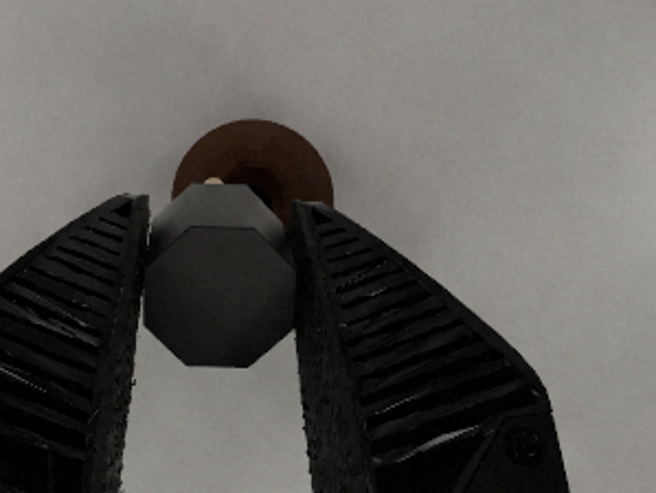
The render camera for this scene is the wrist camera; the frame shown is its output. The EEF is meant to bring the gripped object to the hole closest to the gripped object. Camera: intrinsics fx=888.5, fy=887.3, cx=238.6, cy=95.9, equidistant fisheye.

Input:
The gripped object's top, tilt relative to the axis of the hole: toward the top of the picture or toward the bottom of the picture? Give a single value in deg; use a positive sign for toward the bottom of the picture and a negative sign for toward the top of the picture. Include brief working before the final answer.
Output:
Lower end at (213, 186)
50 mm back along its center line: (217, 257)
If it were straight, that would be at (214, 157)
The difference has a component of 98.8 px toward the bottom of the picture
At about 6.07 px/mm, that's 98.8 / 6.07 = 16.3 mm
Its top leans asin(16.3 / 50) = 19° that way, so its lower end points toward the top of the picture
Answer: 19
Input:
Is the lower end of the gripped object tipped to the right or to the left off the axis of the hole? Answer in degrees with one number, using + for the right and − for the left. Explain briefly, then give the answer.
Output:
Lower end at (213, 186)
50 mm back along its center line: (217, 257)
If it were straight, that would be at (214, 157)
The difference has a component of 3.3 px to the right
At about 6.11 px/mm, that's 3.3 / 6.11 = 0.5 mm
Its top leans asin(0.5 / 50) = 1° that way, so its lower end points to the left
Answer: -1
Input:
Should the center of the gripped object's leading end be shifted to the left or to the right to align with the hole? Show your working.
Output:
Lower end at (213, 186), hole at (256, 194)
Gap along the axis ≈ 9.3 mm
Pushed straight in, it lands at (213, 189)
Its miss has a component of 42.7 px to the left
Scale that way ≈ 4.36 px/mm
Offset = 42.7 / 4.36 = 9.8 mm
Answer: right
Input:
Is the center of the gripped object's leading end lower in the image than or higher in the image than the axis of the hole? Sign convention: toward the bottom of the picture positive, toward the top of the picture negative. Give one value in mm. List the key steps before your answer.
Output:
Lower end at (213, 186), hole at (256, 194)
Gap along the axis ≈ 9.3 mm
Pushed straight in, it lands at (213, 189)
Its miss has a component of 4.7 px toward the top of the picture
Scale that way ≈ 4.33 px/mm
Offset = 4.7 / 4.33 = 1.1 mm
Answer: -1.1
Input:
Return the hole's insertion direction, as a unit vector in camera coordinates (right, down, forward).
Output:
[-0.03, 0.19, 0.98]
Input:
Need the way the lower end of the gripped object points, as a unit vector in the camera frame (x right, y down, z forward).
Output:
[-0.04, -0.14, 0.99]
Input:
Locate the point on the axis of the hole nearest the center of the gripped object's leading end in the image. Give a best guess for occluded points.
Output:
(258, 191)
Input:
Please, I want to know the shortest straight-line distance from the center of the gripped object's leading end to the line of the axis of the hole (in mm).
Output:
9.9
